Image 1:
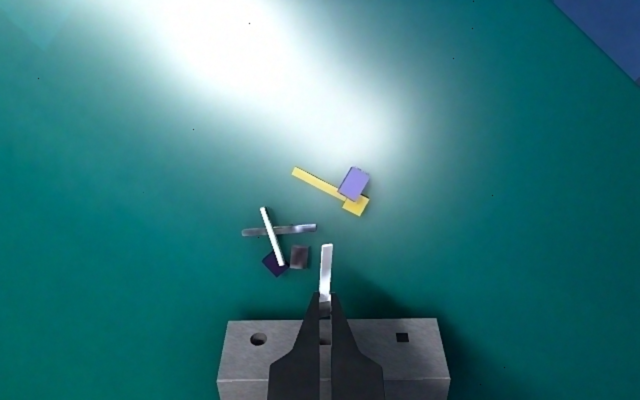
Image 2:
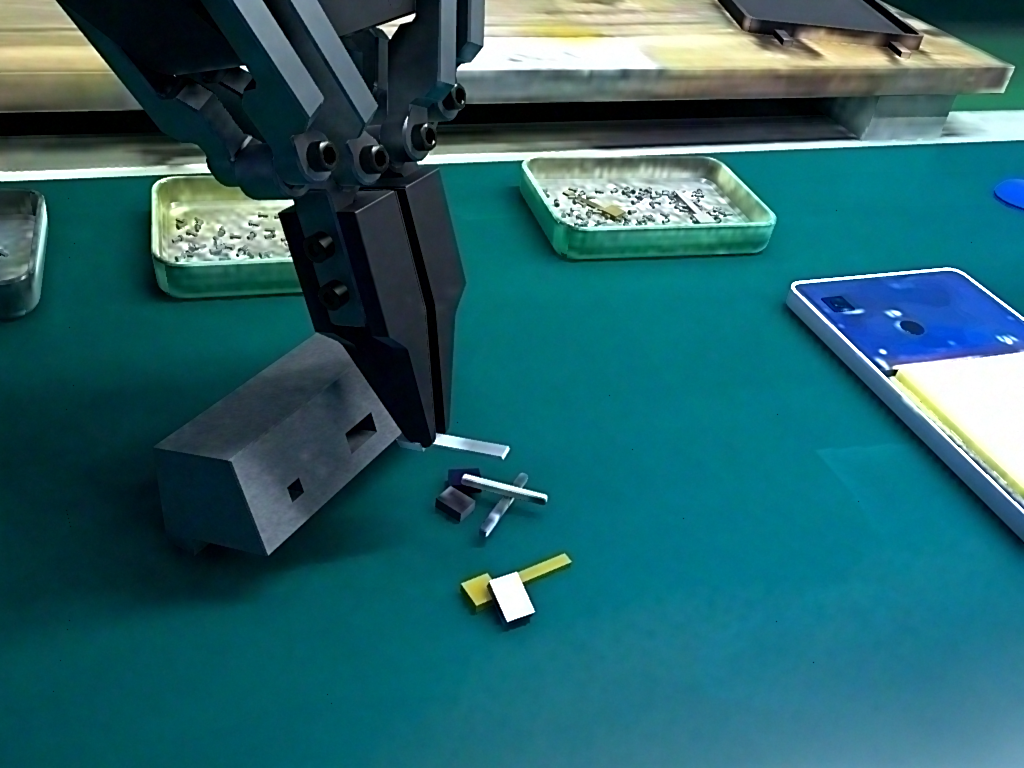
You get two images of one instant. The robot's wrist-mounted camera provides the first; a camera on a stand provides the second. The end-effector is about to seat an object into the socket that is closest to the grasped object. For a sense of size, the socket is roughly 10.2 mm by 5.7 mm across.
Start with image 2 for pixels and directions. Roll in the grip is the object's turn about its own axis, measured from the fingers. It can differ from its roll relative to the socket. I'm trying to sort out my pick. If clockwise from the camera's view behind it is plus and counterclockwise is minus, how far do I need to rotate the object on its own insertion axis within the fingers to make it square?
16°

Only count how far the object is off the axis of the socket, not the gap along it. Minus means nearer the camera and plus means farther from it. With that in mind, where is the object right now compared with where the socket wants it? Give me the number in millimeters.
+1.4 mm

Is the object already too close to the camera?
No

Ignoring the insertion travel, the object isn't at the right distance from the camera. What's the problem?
It's too far from the camera.

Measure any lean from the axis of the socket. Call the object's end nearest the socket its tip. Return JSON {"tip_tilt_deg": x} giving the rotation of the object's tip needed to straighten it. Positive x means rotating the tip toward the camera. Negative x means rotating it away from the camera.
{"tip_tilt_deg": 3}

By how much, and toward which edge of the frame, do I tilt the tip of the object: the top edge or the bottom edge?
2° toward the bottom edge

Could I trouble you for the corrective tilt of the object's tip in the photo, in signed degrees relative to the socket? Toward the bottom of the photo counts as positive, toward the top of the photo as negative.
+2°

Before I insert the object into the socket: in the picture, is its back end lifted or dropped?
Dropped

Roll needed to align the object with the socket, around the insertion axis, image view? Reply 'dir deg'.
cw 16

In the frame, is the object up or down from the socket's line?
It's up from the line in the frame.

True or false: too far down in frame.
False

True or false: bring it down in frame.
True
